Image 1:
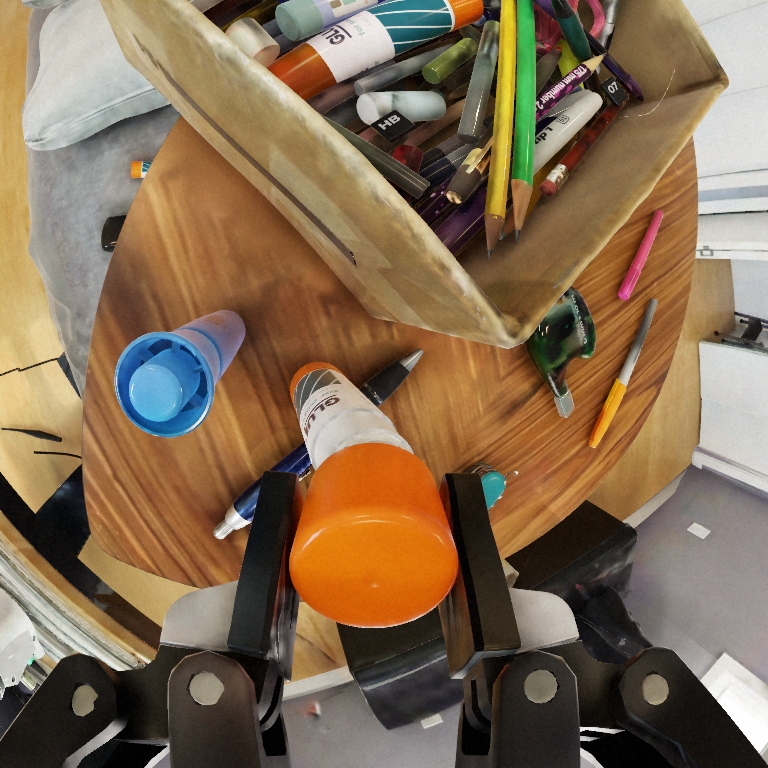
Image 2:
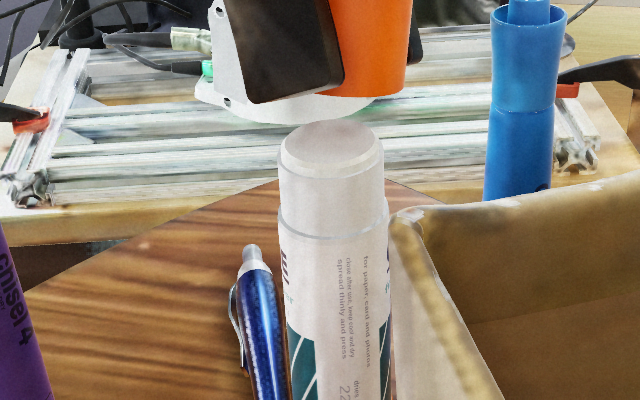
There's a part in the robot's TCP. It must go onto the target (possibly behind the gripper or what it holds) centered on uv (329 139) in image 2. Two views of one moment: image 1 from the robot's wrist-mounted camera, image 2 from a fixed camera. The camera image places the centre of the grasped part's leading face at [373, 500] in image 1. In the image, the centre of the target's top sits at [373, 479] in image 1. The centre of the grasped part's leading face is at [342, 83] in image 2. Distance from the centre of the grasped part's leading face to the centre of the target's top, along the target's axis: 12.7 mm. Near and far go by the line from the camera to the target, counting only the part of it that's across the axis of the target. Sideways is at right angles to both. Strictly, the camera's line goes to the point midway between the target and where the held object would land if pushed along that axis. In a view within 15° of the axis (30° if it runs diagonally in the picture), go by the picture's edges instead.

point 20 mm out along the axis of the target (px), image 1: [401, 521]
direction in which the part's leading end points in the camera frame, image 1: [-0.06, -0.24, 0.97]
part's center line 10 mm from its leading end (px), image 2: [345, 39]
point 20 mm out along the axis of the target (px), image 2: [324, 58]
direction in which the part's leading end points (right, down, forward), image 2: [-0.06, 0.94, 0.33]
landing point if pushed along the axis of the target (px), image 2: [345, 133]
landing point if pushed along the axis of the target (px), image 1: [358, 474]

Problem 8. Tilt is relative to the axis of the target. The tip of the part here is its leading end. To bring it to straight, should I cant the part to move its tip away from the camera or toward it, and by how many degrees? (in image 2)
Tip away from the camera, 13°

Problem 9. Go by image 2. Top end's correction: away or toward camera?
toward

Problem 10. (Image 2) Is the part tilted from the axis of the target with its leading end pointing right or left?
left

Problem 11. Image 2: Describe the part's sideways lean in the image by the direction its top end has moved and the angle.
Right, 7°

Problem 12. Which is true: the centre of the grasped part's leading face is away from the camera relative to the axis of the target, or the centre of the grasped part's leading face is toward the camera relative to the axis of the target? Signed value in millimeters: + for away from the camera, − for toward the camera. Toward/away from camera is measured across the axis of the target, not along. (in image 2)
2

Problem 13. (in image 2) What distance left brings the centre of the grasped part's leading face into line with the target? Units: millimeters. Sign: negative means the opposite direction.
4

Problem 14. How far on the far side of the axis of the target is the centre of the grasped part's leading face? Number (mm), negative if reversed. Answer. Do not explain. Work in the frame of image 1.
-3

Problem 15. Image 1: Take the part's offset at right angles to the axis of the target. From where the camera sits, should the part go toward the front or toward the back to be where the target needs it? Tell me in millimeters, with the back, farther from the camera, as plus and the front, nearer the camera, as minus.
+3 mm
